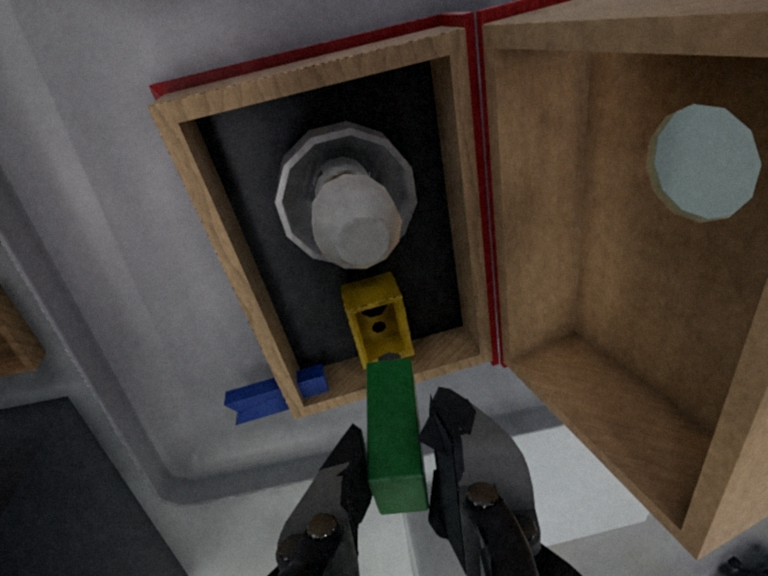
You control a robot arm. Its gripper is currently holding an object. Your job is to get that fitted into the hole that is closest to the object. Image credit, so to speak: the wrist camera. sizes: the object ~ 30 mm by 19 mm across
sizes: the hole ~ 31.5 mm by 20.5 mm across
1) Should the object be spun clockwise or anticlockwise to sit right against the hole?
anticlockwise
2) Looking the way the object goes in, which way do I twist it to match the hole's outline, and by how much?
Counterclockwise, 3°
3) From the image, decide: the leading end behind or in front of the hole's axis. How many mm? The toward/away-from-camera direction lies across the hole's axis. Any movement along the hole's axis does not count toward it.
0.5 mm behind
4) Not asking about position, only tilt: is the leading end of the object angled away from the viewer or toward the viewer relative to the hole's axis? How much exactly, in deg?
8° toward
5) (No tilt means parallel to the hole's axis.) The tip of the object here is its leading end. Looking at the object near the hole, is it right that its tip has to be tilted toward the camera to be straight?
No
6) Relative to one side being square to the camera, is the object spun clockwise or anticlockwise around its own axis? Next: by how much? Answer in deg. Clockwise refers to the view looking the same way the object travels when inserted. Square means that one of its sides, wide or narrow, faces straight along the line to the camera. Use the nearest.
5° anticlockwise
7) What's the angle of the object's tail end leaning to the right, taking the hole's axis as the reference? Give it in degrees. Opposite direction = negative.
-11
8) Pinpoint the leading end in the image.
[391, 366]
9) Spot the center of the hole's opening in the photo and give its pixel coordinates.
[381, 334]
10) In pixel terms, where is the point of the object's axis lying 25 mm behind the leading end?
[394, 417]
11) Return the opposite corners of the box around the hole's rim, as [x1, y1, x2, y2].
[351, 300, 409, 365]
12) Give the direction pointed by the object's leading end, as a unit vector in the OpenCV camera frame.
[-0.04, -0.67, 0.74]
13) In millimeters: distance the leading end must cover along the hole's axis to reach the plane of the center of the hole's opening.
23.1 mm
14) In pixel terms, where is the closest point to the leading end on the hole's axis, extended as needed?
[392, 365]
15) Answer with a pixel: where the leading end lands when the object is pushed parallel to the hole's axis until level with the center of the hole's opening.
[381, 335]
